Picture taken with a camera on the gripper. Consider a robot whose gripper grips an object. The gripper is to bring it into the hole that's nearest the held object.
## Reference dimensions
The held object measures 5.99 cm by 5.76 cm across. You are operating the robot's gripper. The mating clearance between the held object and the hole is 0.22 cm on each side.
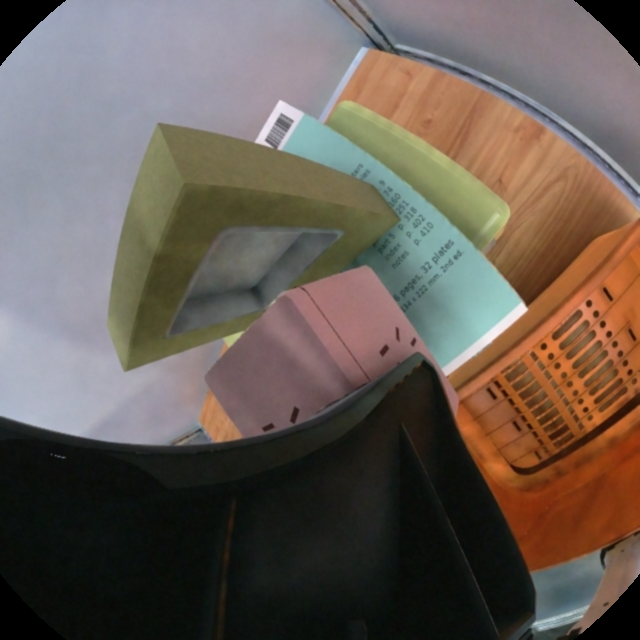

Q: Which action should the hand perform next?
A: Swing the object's rear end 4° to the left and 3° nearer to the camera, pivoting on its leading end. Shift the object 4.7 mm to the left and 6.0 mm further from the camera. Then push it straight in.
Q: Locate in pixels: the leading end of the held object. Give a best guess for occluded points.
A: (284, 317)
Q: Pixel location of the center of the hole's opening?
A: (251, 283)
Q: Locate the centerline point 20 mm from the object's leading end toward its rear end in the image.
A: (314, 360)
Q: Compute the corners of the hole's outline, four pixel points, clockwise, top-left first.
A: (224, 232), (341, 233), (265, 308), (166, 337)
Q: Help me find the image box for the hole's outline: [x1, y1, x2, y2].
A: [166, 232, 341, 337]
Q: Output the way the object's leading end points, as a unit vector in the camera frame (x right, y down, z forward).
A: [-0.58, -0.81, 0.07]
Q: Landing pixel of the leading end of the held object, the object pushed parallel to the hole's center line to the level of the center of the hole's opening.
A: (258, 273)
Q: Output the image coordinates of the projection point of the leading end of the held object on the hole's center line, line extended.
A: (276, 326)
